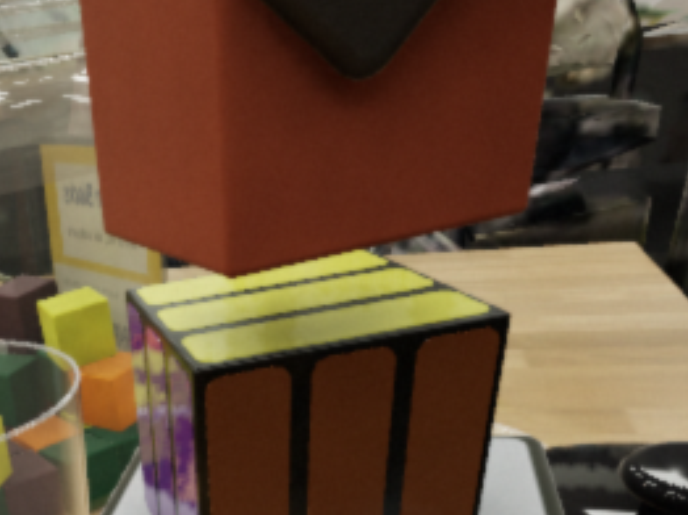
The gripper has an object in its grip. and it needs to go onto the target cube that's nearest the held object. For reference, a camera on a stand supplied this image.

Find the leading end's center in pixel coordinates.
(292, 225)
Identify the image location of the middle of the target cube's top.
(292, 298)
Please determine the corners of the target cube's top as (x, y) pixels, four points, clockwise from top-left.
(123, 288), (365, 245), (515, 311), (192, 370)
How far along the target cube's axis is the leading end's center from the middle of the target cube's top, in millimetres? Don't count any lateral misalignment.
8.6 mm
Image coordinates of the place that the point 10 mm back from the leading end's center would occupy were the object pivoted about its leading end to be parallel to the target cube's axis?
(294, 92)
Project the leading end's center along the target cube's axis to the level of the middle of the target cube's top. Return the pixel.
(290, 324)
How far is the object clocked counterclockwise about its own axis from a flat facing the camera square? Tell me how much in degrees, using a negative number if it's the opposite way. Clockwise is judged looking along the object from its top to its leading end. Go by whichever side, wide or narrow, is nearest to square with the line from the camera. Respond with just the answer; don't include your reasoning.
31
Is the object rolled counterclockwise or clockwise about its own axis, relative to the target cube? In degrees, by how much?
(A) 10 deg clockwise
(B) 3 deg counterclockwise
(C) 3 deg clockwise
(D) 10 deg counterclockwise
D
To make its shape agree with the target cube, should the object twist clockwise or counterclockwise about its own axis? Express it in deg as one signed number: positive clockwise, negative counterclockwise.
10
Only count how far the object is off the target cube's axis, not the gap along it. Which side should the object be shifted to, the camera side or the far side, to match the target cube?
The far side, 8.2 mm.
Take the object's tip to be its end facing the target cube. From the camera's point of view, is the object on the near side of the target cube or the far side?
The near side.
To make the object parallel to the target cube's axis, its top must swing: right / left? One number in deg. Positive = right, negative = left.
1
